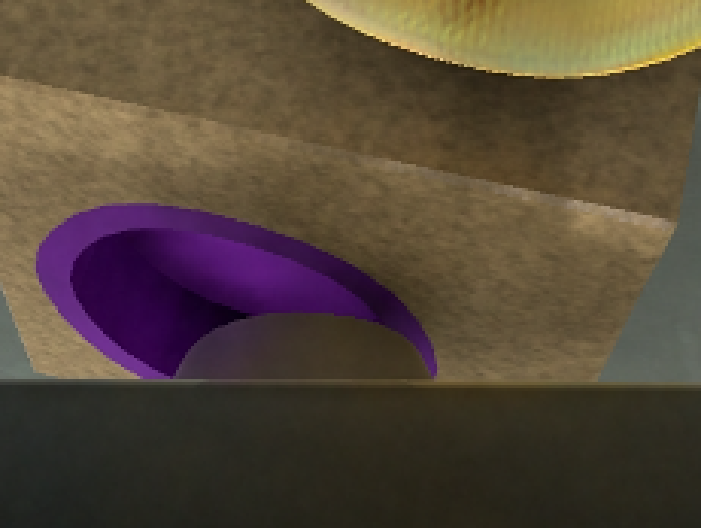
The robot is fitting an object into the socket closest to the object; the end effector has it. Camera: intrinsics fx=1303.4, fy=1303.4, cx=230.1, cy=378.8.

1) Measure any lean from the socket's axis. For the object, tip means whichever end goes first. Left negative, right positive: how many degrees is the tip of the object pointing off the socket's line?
-15°
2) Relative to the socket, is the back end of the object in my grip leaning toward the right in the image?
Yes
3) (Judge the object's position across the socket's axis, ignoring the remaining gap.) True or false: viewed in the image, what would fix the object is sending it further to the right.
False
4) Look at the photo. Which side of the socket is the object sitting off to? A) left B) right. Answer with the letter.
B
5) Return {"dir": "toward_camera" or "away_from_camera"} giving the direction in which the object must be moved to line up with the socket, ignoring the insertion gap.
{"dir": "away_from_camera"}
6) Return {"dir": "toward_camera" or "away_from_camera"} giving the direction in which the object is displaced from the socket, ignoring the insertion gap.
{"dir": "toward_camera"}
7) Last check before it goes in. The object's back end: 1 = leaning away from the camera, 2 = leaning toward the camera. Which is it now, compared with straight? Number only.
2
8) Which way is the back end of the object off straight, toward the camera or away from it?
Toward the camera, by 4°.
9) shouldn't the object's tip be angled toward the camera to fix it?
yes
